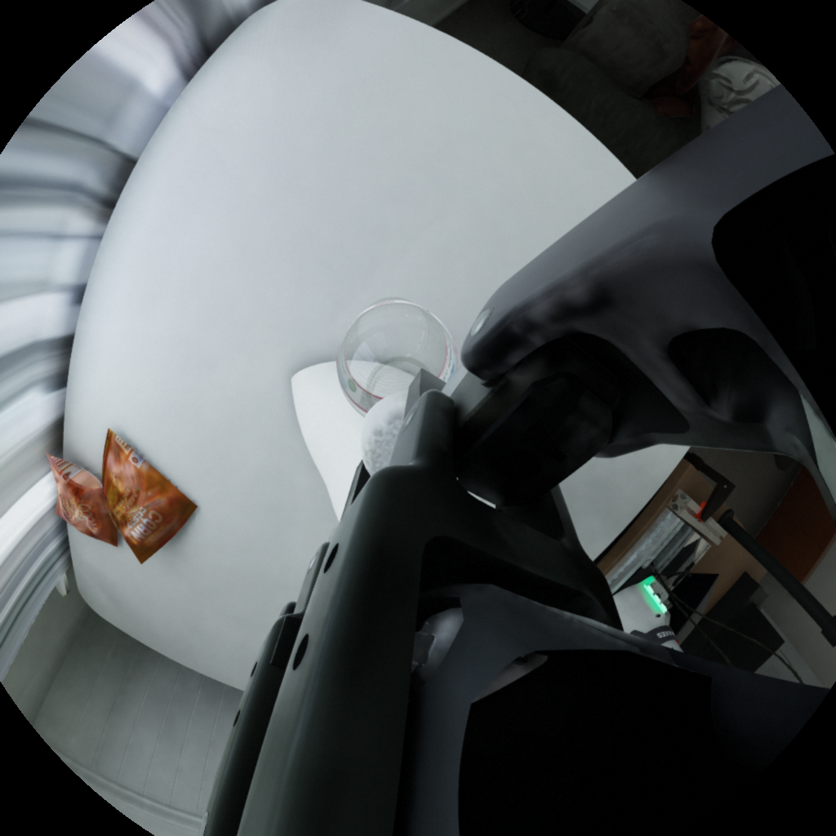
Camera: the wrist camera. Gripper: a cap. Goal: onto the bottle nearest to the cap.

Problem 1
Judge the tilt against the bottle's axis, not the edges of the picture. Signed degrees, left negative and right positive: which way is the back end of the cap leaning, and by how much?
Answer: +4°
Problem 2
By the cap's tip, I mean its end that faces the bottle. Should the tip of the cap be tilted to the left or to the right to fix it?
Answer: The tip should be tilted to the right.
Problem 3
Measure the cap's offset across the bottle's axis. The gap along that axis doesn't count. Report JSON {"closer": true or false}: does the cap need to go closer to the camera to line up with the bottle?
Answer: {"closer": true}
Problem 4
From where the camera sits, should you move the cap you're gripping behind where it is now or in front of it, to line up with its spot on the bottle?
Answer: In front
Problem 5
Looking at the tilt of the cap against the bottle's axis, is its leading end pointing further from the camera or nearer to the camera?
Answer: nearer
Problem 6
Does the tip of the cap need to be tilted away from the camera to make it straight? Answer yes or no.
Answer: yes
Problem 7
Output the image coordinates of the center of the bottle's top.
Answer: x=402, y=399
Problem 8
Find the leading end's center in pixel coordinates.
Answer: x=407, y=433
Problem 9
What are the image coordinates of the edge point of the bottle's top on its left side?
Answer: x=371, y=404
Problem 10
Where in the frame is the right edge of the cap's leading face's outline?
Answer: x=453, y=425
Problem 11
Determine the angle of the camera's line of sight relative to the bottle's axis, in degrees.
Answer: 19 degrees
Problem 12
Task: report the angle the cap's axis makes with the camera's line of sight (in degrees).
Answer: 32 degrees
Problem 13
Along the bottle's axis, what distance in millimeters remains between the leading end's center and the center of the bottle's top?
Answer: 26 mm
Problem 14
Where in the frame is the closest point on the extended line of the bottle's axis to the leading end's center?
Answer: x=406, y=427
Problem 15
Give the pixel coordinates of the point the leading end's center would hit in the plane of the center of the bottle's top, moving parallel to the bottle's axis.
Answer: x=403, y=404
